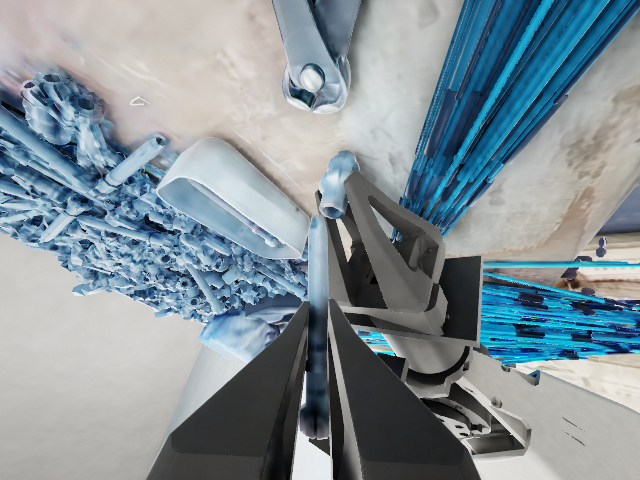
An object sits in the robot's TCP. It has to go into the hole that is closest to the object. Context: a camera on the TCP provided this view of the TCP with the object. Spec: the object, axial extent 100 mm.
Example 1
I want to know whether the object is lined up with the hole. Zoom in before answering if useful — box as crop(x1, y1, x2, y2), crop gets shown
crop(260, 170, 370, 280)
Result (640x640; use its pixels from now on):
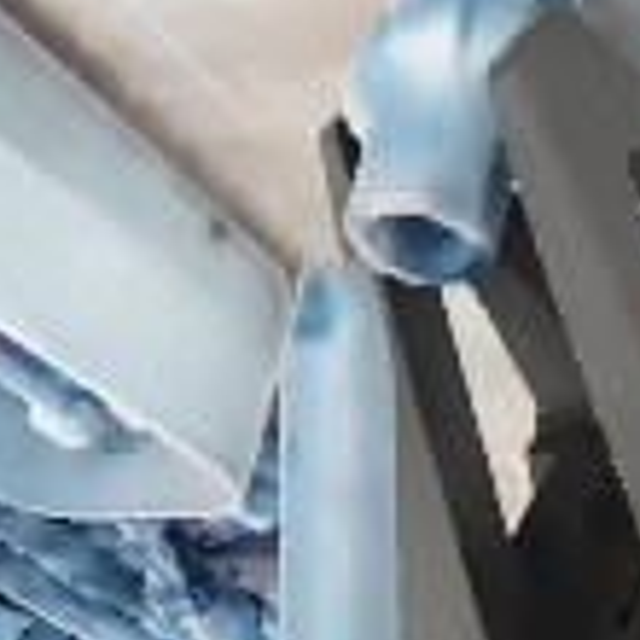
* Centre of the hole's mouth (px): (418, 245)
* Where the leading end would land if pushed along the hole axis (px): (347, 230)
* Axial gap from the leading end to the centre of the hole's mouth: 5 mm
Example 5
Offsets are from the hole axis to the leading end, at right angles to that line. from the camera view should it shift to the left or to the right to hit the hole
to the right
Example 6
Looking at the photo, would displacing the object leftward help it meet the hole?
No
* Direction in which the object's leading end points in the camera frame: [-0.01, -0.96, 0.27]
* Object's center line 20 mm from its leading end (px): (337, 475)
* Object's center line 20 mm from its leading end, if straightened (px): (283, 457)
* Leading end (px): (335, 272)
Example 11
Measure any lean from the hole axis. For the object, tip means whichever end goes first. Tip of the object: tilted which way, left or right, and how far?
15° to the left
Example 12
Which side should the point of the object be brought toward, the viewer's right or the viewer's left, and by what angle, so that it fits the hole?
The viewer's right, 15°
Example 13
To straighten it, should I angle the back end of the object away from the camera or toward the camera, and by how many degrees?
Toward the camera, 9 degrees
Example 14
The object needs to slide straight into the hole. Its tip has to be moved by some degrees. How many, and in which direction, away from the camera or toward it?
9 degrees, away from the camera.
